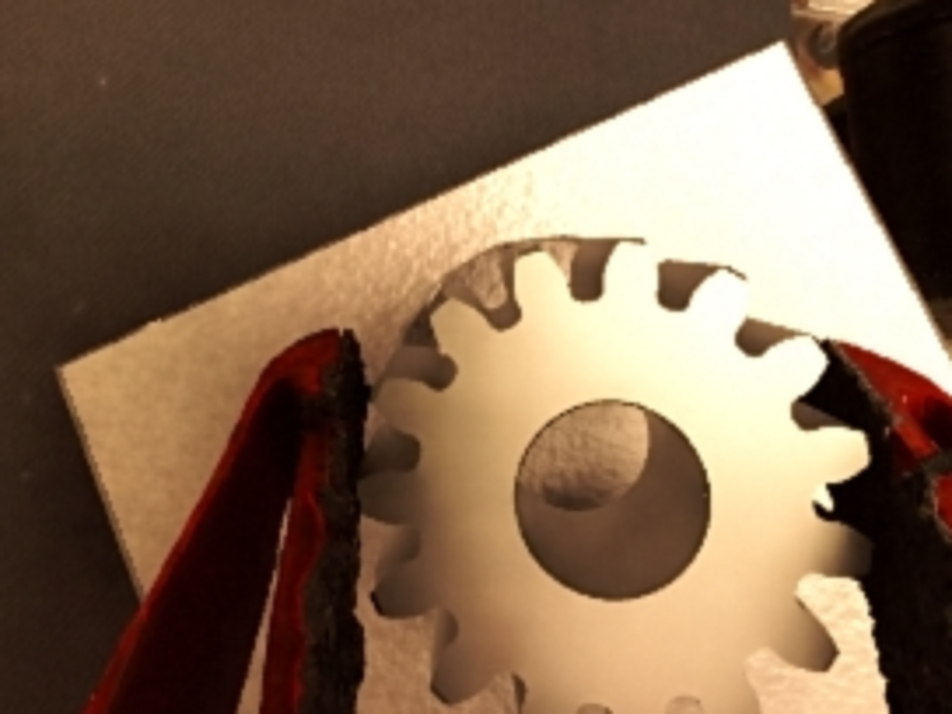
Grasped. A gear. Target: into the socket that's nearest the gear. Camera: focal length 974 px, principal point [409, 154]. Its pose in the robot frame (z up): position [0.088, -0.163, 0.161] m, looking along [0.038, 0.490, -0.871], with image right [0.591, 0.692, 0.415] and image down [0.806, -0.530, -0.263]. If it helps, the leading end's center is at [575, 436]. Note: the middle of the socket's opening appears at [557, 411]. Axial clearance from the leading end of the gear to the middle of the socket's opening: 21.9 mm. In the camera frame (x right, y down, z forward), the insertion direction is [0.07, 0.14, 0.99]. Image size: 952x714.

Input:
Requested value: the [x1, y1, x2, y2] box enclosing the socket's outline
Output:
[383, 237, 737, 598]
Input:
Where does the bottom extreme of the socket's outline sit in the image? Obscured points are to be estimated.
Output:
[561, 598]
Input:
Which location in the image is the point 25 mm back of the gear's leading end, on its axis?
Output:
[611, 498]
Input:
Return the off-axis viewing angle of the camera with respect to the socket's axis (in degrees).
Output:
8 degrees
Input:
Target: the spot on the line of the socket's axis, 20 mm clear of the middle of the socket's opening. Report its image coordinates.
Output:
[571, 433]
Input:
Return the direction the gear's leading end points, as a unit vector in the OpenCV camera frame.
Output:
[0.05, 0.09, 0.99]
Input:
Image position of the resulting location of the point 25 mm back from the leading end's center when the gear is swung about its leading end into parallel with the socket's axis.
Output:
[604, 480]
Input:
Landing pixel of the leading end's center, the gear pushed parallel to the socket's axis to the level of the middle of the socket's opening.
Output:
[559, 411]
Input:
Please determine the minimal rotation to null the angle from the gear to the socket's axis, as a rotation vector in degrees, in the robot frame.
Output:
[-1, -3, -2]
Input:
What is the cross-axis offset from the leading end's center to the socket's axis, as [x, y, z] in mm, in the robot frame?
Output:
[-0.2, -0.2, -0.1]
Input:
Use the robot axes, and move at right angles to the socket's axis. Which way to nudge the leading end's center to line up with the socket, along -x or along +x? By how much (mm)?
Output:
0 mm
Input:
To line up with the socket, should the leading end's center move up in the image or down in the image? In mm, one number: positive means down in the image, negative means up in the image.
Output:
0
